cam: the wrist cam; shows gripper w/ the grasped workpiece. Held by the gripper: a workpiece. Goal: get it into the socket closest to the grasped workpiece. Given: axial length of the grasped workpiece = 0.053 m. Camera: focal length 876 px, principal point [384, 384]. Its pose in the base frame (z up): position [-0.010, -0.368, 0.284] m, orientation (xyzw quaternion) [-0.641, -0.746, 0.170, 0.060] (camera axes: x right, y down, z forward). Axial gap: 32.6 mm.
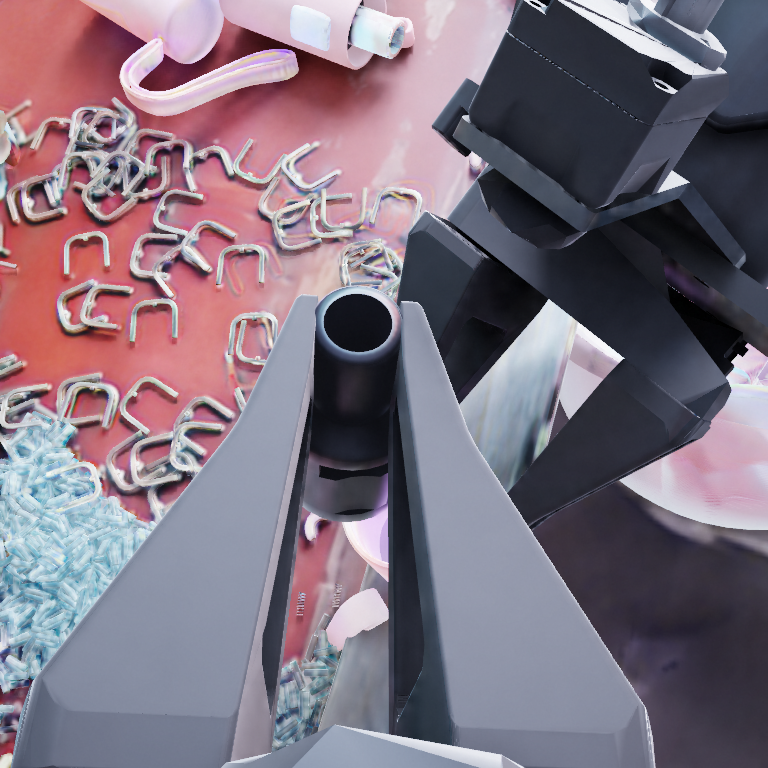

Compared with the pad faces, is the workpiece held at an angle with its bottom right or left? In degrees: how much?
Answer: 0°

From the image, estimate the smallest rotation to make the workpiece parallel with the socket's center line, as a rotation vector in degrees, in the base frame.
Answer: [10, 11, 0]

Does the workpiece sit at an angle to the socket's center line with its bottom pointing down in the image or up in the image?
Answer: Down

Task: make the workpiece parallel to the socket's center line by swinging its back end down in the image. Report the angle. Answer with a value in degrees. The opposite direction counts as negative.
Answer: 9

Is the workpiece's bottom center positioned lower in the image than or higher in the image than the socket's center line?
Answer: Higher

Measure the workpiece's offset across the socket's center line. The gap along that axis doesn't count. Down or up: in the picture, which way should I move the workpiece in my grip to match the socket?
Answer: down

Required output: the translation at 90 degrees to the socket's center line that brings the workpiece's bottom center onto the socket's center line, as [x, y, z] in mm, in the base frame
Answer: [1.5, 8.8, 0.0]

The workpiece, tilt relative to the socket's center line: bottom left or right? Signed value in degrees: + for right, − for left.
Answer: -11

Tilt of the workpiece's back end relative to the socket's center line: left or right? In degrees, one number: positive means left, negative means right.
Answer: -11
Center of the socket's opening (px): [404, 505]
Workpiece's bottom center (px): [346, 459]
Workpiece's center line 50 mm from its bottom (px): [357, 331]
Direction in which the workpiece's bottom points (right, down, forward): [-0.07, 0.47, 0.88]
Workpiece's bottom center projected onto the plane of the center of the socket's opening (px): [369, 493]
